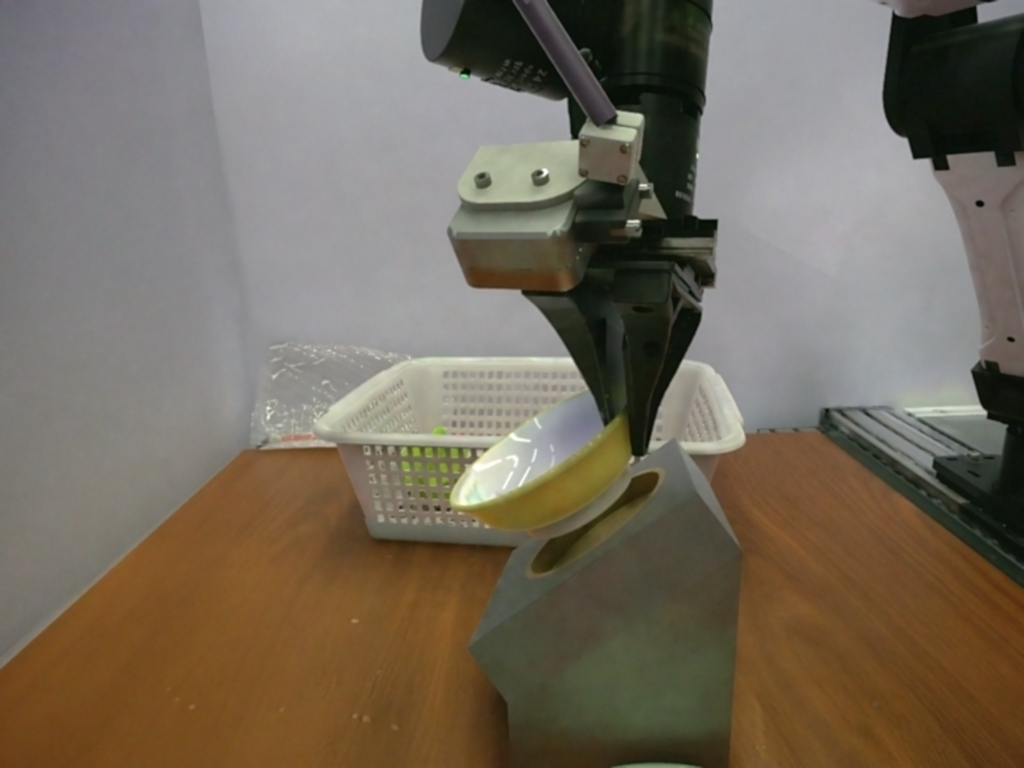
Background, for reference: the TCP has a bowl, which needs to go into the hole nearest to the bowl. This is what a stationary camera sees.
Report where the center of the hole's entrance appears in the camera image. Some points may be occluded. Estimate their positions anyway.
[593, 520]

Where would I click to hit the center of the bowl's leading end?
[579, 500]

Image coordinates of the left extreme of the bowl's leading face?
[529, 534]

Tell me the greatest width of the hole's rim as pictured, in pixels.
159

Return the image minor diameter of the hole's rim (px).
36

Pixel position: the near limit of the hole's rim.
[606, 536]

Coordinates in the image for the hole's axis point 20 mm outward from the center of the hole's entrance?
[572, 492]

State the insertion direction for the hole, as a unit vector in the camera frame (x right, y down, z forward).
[0.61, 0.79, -0.02]

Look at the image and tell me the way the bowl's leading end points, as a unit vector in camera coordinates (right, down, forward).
[0.54, 0.83, 0.16]

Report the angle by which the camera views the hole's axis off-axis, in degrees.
77

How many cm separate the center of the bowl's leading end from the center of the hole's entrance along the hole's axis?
1.31 cm

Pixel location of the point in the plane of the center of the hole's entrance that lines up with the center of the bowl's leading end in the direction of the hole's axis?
[593, 518]

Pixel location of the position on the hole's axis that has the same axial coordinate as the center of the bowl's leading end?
[579, 501]

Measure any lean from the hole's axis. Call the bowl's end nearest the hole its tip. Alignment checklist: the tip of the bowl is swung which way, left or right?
left

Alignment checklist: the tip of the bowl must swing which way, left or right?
right

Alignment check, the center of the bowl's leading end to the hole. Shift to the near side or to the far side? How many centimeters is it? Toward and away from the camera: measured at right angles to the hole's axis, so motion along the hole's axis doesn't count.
Can't tell exactly from this view: somewhere between 0.90 cm to the near side and 0.20 cm to the far side. I'd look again from closer, or from another side.

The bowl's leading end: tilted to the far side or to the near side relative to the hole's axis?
Far side
